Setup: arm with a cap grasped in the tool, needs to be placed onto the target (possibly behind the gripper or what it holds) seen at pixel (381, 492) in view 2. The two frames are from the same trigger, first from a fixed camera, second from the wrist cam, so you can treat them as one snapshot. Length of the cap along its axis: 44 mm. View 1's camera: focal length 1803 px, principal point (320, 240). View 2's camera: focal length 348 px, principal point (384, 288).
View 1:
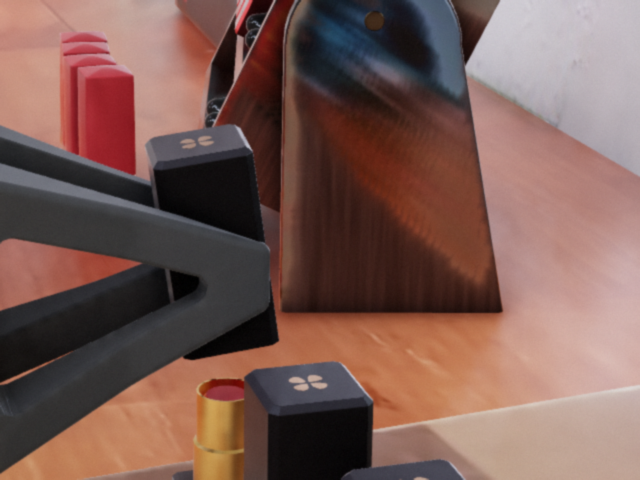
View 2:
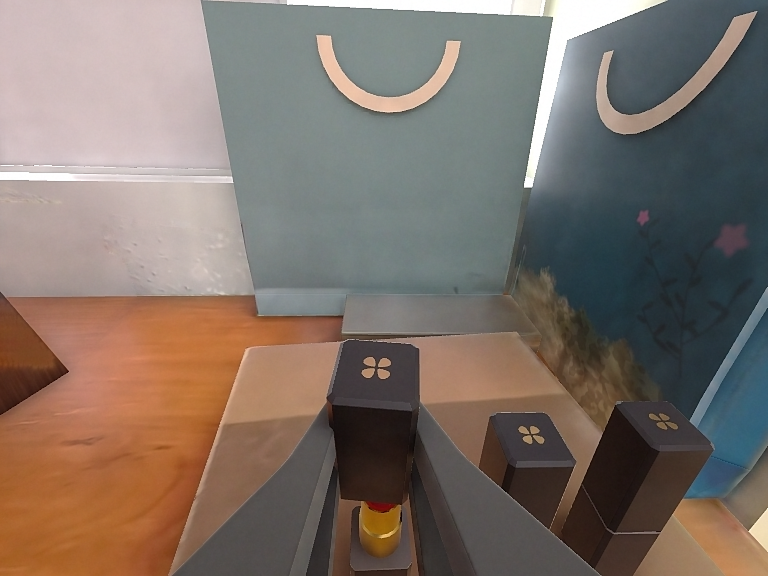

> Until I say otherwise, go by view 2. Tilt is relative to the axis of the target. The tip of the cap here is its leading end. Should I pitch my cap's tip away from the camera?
No.
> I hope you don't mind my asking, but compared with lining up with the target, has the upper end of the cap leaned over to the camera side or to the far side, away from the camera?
Camera side
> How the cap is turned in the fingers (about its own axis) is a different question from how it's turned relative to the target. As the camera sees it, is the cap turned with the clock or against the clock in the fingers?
with
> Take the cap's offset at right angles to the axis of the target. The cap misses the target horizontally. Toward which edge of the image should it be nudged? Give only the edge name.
right
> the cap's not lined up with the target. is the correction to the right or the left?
to the right
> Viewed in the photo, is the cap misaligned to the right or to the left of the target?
Left
